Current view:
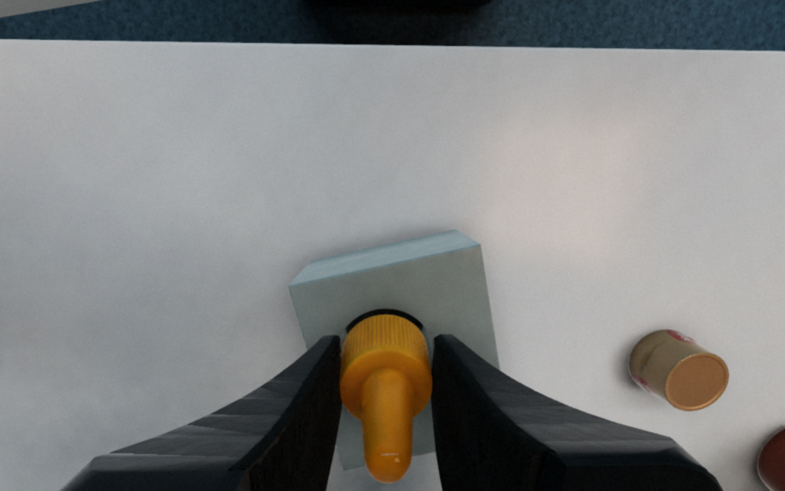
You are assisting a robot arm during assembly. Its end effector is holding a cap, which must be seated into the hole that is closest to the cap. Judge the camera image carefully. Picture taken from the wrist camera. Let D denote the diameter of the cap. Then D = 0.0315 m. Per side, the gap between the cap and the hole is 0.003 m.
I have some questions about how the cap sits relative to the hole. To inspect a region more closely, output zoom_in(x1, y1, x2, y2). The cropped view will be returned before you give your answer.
zoom_in(220, 191, 520, 491)
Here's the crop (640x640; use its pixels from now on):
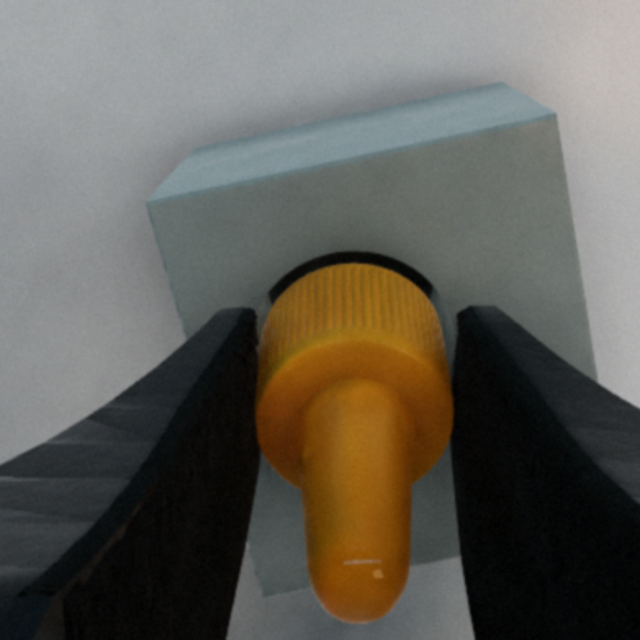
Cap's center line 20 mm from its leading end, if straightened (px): [354, 415]
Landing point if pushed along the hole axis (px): [351, 329]
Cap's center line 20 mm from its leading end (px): [354, 426]
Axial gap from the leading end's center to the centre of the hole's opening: 4.2 mm
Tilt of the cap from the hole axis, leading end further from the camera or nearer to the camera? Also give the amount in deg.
5 degrees nearer
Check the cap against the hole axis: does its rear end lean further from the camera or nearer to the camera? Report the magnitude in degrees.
5 degrees further
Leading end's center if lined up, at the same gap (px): [353, 360]
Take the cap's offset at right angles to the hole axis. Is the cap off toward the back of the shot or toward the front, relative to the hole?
Toward the front
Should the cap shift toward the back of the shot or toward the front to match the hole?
Toward the back
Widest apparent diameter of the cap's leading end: 179 px
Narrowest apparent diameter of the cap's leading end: 154 px
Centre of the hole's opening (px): [352, 347]
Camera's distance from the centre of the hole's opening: 12.5 cm
